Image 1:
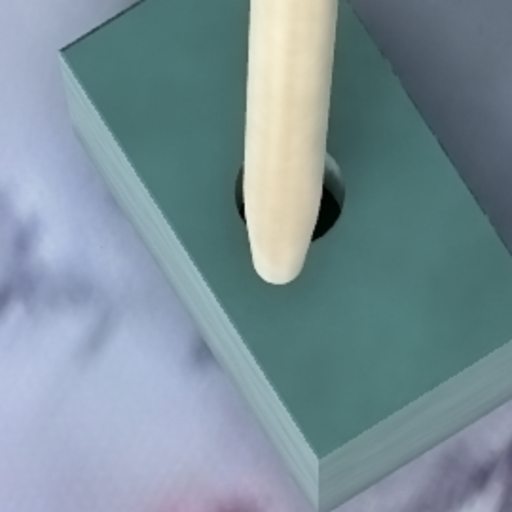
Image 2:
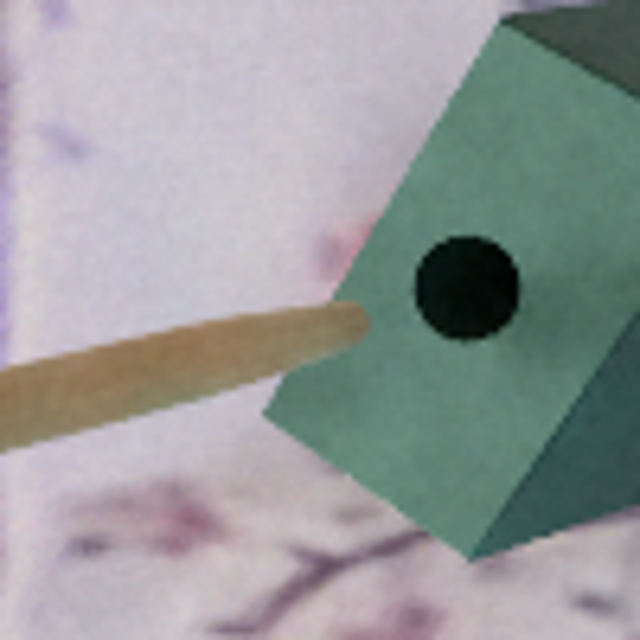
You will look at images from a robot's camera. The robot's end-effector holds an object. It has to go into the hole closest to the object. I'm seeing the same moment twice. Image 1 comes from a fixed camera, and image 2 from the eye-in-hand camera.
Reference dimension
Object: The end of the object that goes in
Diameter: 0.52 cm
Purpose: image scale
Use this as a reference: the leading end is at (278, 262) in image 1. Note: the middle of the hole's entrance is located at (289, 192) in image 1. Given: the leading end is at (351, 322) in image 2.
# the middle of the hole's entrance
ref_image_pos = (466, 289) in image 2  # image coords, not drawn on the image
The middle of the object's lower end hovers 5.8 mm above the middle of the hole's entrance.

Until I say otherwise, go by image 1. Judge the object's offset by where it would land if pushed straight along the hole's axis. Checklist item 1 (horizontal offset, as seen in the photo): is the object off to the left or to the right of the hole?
Left
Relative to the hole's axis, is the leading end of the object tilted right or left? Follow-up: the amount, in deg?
Left, 1.0 degrees
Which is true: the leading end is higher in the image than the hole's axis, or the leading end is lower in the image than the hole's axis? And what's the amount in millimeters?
Lower, 6.2 mm
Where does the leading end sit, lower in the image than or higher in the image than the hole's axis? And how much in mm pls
Lower, 6.2 mm
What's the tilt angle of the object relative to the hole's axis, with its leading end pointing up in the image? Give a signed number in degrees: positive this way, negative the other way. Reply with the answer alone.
-4.1
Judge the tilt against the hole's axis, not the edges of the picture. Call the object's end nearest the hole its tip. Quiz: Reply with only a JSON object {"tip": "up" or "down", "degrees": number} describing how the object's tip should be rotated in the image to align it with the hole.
{"tip": "up", "degrees": 4.1}
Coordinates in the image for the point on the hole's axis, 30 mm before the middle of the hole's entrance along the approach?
(288, 124)
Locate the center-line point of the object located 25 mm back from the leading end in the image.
(282, 184)
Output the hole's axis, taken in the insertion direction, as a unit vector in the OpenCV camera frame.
[0.04, 0.18, 0.98]
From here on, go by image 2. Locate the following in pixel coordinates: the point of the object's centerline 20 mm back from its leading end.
(225, 354)
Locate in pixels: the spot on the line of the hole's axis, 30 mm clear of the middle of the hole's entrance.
(251, 341)
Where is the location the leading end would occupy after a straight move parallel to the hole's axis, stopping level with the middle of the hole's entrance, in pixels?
(390, 313)
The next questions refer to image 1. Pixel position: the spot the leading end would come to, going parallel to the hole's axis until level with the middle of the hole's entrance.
(278, 274)
